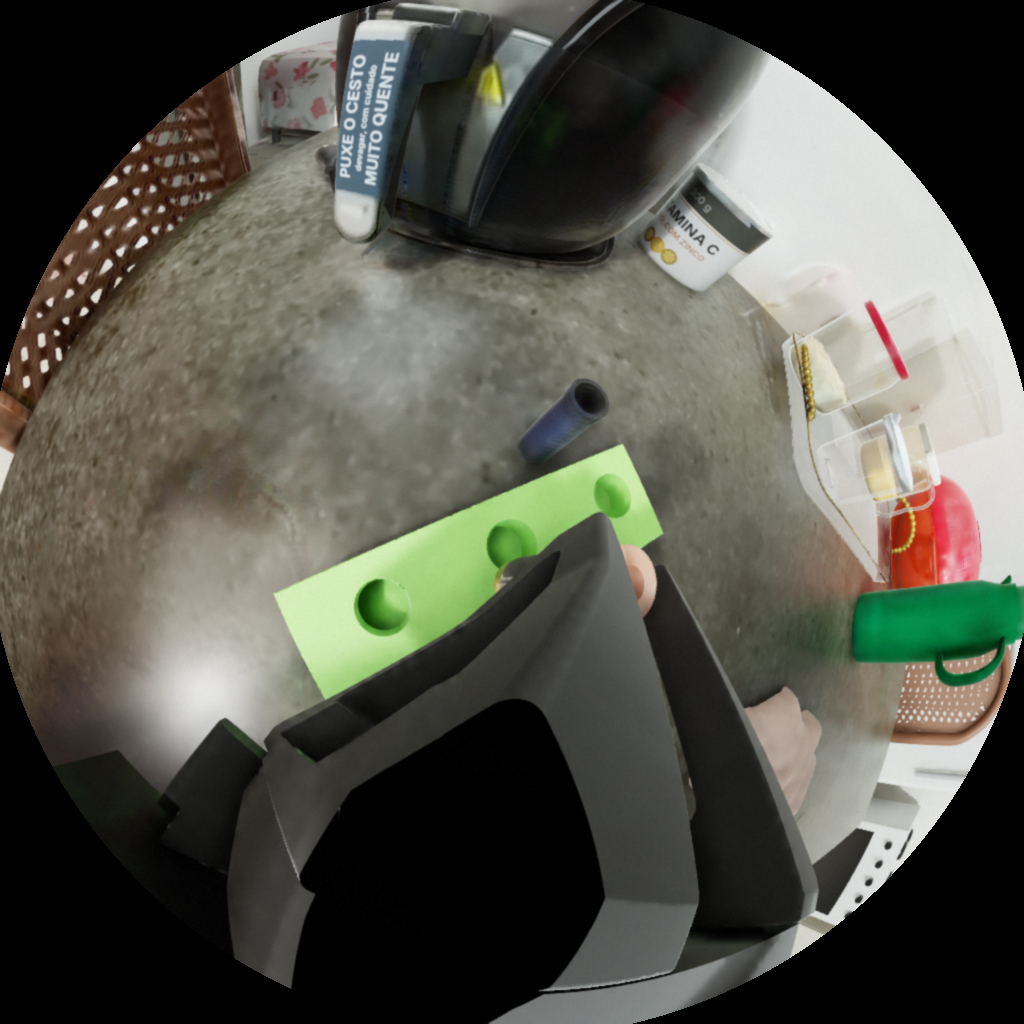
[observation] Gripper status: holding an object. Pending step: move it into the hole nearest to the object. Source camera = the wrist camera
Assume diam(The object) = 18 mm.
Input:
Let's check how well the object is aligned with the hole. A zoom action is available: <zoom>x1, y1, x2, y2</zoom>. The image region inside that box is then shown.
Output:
<zoom>400, 450, 620, 670</zoom>
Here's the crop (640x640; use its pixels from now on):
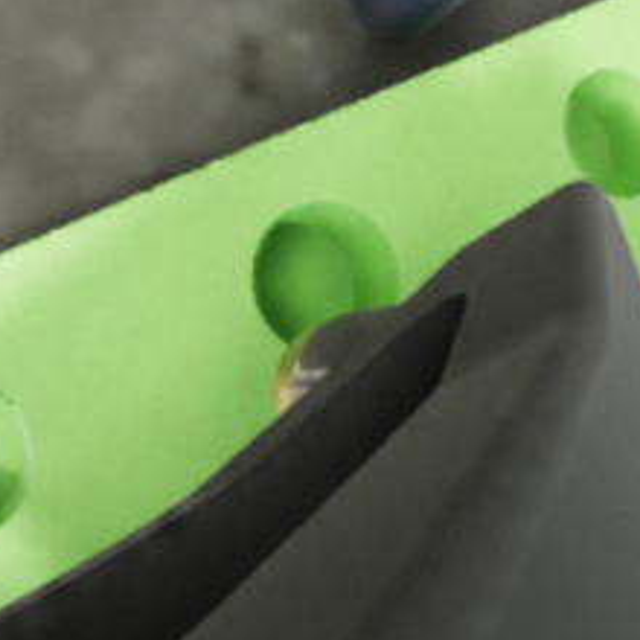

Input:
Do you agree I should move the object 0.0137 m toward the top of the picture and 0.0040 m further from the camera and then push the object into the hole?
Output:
Not yet. Tilt the object's rear end 3 degrees nearer to the camera, pivoting on its leading end. Then make that move, and push it straight in.

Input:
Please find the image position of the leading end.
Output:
(338, 390)

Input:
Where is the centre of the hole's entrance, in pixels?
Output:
(327, 278)

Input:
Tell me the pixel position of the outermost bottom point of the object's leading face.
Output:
(348, 459)

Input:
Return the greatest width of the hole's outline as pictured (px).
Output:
156 px

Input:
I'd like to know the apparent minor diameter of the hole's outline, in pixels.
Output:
146 px

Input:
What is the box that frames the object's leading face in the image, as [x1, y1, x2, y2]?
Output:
[272, 321, 400, 460]

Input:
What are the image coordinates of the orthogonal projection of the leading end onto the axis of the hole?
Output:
(350, 271)

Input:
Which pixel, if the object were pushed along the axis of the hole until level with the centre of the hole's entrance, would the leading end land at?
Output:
(315, 391)

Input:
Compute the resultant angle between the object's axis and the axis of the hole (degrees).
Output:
4 degrees
